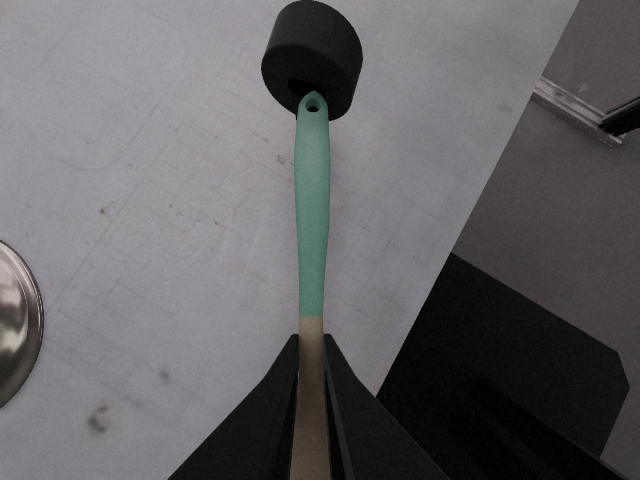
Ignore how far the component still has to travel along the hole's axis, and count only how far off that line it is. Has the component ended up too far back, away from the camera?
No
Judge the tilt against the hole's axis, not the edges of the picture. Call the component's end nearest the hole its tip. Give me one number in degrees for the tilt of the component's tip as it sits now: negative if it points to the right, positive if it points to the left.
+15°
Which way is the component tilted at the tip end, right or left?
Left
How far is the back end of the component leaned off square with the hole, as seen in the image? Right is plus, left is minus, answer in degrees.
15°
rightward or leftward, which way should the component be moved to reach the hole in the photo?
leftward
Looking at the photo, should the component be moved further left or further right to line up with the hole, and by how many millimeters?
Further left, 3.8 mm
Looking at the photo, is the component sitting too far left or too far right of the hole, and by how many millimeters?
Too far right, 3.8 mm
